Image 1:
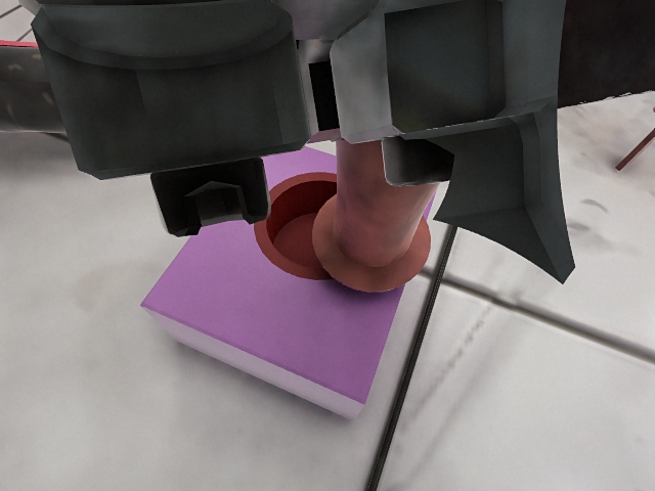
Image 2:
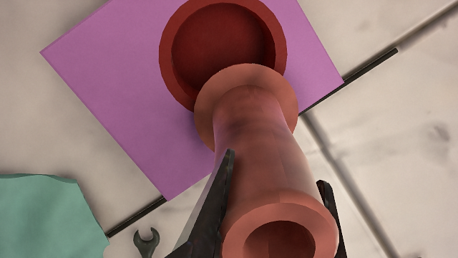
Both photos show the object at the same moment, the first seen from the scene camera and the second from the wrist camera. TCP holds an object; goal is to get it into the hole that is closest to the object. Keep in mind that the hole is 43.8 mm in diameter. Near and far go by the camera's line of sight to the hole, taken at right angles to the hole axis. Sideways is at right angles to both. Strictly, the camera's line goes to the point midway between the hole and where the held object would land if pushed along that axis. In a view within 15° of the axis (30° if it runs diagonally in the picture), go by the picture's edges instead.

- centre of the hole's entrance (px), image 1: [320, 220]
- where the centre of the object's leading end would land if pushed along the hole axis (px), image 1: [367, 249]
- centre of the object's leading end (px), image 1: [370, 238]
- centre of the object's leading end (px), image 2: [245, 112]
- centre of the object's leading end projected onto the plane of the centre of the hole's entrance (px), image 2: [242, 106]
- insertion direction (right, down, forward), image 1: [-0.03, 0.53, 0.85]
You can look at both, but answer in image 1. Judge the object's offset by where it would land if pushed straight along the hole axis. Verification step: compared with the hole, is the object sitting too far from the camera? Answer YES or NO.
NO
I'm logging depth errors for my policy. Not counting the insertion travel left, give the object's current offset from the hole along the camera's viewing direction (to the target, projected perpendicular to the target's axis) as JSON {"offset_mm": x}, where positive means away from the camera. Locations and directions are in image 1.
{"offset_mm": -11.2}
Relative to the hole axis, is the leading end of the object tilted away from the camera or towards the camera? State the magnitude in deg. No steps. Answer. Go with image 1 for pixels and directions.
away, 6°
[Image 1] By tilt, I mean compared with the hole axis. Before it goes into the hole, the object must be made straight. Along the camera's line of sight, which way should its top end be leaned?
Away from the camera
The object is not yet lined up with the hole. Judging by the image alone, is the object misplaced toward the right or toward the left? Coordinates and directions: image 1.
Toward the right
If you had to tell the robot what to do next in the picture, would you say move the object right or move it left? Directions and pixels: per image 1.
I'd say move it left.
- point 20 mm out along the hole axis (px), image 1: [321, 188]
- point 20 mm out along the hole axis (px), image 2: [230, 66]
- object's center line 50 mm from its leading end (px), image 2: [260, 172]
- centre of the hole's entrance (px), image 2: [224, 57]
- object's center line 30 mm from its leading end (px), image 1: [381, 192]
